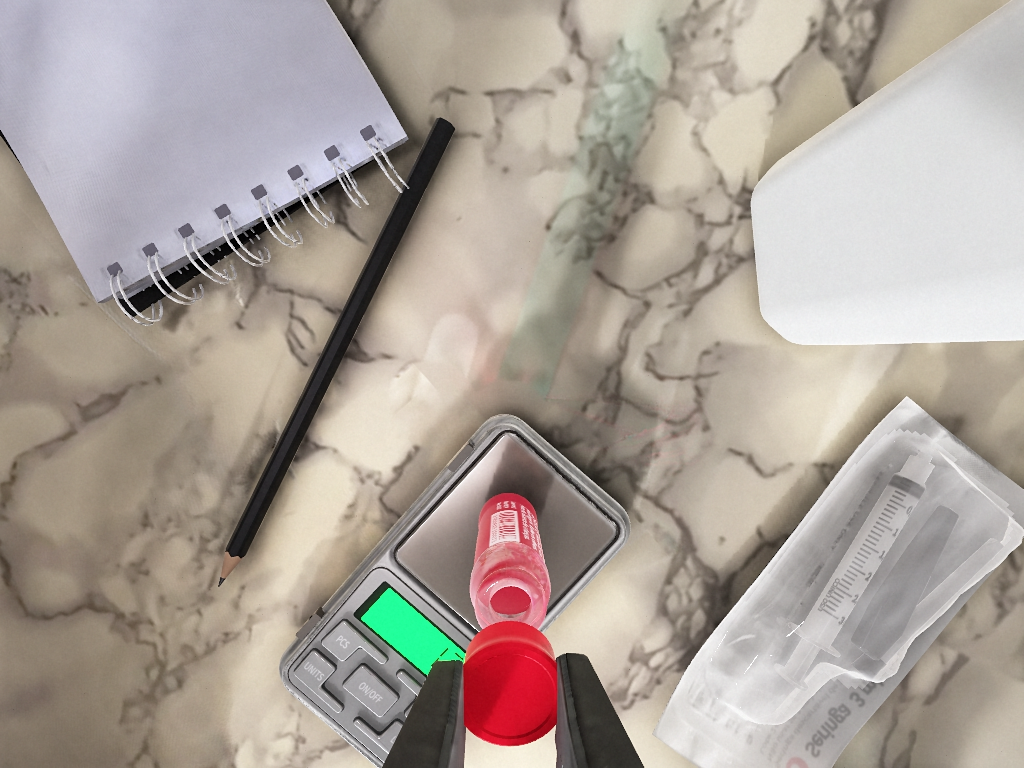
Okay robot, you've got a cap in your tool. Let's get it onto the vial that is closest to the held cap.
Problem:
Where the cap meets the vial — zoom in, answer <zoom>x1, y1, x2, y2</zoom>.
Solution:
<zoom>420, 528, 660, 768</zoom>
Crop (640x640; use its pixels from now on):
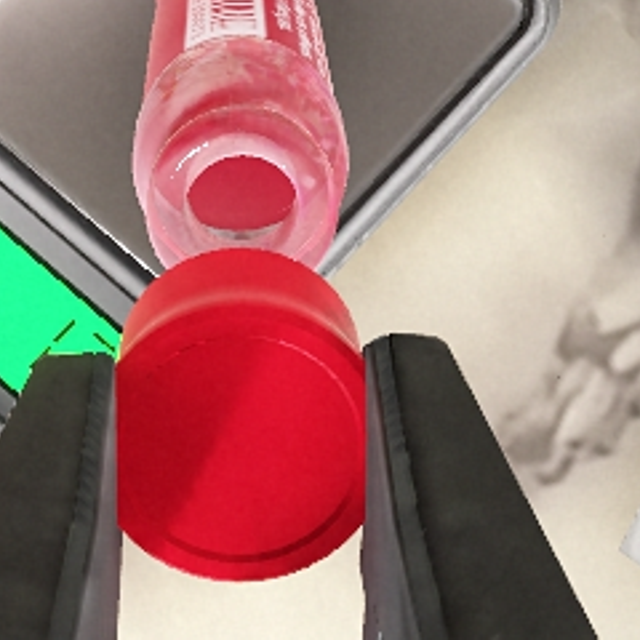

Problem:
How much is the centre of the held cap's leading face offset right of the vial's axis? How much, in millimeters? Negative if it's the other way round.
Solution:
-0.5

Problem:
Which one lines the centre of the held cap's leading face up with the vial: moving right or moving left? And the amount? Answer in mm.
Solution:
Right, 0.5 mm

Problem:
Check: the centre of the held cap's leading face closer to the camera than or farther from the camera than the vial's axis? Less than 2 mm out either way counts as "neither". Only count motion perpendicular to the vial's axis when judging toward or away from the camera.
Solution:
neither

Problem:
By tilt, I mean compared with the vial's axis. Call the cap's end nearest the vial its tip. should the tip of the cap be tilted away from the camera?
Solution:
yes

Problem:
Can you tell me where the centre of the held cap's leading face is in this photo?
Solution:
(239, 357)

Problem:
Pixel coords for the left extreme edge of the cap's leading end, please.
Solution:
(118, 361)

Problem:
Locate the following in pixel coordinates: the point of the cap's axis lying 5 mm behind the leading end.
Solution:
(240, 407)

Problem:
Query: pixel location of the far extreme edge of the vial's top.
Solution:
(245, 309)

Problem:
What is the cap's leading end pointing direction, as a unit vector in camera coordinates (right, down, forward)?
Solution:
[-0.01, -0.12, 0.99]

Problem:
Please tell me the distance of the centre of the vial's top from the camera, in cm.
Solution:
12.8 cm

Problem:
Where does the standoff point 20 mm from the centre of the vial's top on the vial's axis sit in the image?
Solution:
(247, 354)

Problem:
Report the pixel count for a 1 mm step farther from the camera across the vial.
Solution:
12.1

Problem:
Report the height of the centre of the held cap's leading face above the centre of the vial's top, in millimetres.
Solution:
20.7 mm

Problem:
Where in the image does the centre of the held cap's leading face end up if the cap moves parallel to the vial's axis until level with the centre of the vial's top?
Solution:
(236, 212)
